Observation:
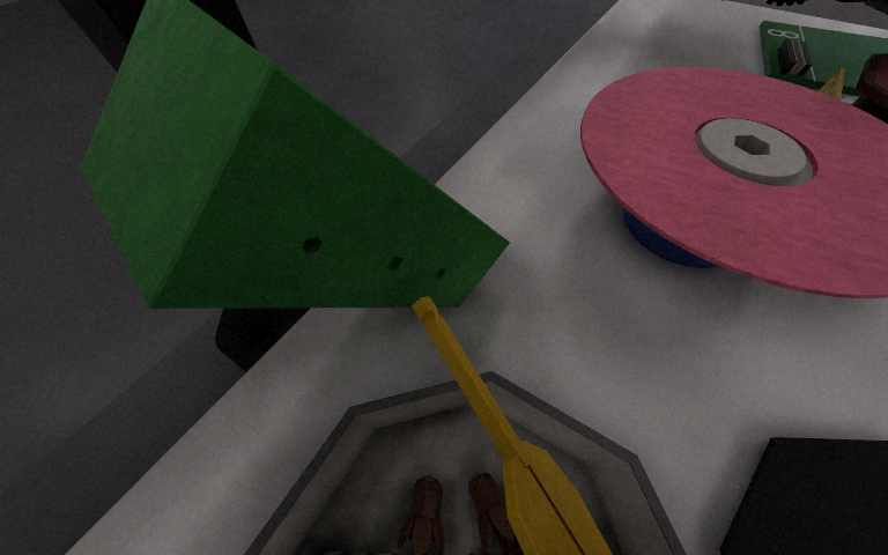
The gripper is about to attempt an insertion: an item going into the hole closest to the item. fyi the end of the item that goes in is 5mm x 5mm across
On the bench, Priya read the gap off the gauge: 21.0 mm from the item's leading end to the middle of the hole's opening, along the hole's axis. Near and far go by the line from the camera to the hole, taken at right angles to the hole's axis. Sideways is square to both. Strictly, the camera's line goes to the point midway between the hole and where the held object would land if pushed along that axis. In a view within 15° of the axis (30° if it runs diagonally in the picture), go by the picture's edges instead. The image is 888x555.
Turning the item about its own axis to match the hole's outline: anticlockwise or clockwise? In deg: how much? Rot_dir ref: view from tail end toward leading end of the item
Can't tell exactly from this view: somewhere between 33° clockwise and 2° anticlockwise. I'd look again from closer, or from another side.

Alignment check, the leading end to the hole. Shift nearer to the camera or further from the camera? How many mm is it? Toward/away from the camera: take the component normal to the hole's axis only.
Further, 7.6 mm

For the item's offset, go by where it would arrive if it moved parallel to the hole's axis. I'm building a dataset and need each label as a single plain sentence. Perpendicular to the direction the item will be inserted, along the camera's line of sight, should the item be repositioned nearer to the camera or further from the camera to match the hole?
It should be repositioned further from the camera.

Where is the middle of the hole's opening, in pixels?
(395, 263)

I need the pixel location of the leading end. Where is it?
(420, 301)

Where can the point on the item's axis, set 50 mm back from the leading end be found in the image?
(513, 453)

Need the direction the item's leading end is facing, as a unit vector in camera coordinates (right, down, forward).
[-0.52, -0.79, 0.32]

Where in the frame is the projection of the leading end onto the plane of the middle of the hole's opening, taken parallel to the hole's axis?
(380, 261)
